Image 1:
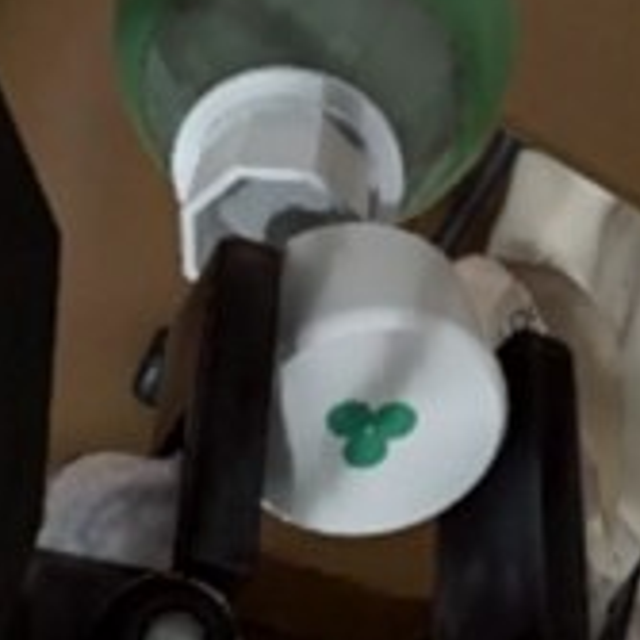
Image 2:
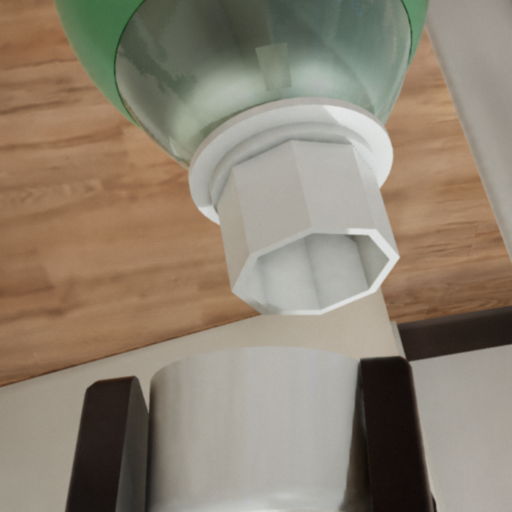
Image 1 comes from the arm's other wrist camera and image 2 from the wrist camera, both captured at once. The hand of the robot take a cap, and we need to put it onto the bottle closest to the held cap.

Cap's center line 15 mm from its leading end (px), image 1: x=367, y=413
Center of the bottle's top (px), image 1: x=272, y=248
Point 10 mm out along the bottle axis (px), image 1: x=264, y=294
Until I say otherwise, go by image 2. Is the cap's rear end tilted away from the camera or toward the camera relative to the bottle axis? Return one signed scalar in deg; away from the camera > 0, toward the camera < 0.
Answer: 7
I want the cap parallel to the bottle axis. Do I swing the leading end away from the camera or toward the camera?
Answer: Away
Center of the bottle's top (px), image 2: x=317, y=275
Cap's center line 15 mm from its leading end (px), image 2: x=264, y=496
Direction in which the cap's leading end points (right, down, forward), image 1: [-0.16, -0.52, 0.84]
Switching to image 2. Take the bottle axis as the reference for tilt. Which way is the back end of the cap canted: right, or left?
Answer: It's canted left.
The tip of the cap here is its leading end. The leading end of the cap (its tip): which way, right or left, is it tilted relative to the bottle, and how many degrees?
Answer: Right, 9°
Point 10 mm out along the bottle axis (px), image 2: x=330, y=335
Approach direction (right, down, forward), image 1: [0.03, -0.57, 0.82]
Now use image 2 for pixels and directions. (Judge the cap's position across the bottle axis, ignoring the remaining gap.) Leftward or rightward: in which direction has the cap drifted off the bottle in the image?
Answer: Leftward
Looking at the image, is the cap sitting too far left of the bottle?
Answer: Yes
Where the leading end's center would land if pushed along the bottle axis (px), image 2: x=247, y=295
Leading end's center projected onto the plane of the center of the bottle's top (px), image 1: x=353, y=267
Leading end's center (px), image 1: x=348, y=334
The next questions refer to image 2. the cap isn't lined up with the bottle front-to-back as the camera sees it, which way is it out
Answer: back, away from the camera
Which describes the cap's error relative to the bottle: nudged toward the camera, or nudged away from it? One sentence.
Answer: It's nudged away from the camera.
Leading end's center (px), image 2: x=262, y=383
